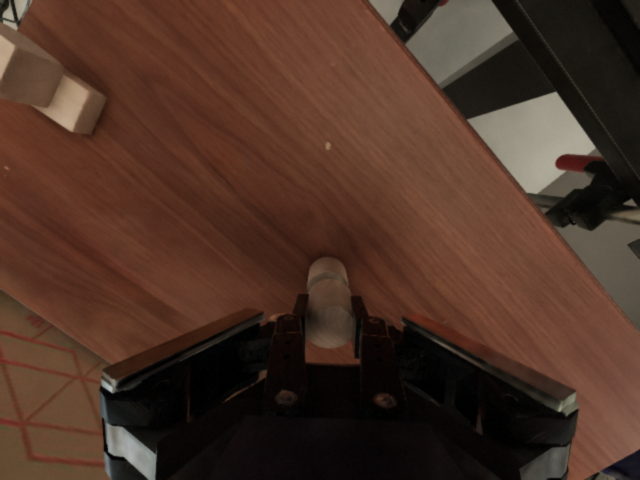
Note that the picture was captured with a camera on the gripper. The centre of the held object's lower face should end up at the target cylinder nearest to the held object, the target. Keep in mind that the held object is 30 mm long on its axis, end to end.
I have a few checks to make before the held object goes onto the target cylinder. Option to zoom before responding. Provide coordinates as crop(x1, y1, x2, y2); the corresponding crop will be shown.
crop(280, 260, 380, 360)
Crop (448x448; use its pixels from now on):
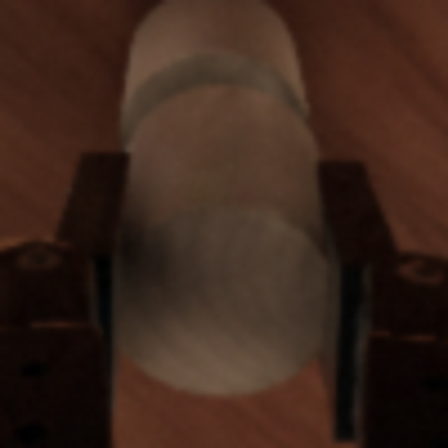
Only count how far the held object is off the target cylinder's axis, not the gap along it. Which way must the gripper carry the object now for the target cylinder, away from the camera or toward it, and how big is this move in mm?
Toward the camera, 2.4 mm.
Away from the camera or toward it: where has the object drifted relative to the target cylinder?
Away from it
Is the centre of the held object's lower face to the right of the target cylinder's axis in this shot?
Yes
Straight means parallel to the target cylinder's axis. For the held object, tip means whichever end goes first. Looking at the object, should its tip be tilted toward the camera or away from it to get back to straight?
away
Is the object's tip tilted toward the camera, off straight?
Yes.
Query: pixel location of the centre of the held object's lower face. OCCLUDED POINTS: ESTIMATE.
(222, 169)
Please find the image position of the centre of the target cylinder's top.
(215, 141)
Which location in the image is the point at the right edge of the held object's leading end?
(321, 168)
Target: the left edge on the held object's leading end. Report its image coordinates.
(125, 171)
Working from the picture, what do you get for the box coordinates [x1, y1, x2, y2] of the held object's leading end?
[125, 84, 320, 251]
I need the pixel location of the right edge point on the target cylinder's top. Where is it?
(312, 138)
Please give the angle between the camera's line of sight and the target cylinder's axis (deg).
27
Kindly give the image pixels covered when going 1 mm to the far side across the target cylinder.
6.0
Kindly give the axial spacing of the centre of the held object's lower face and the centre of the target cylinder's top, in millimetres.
4.3
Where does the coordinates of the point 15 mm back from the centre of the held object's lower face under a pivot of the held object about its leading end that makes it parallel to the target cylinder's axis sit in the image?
(225, 224)
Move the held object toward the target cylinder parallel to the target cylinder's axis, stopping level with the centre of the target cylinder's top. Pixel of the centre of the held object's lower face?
(222, 155)
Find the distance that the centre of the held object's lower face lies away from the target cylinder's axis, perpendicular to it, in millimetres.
2.6
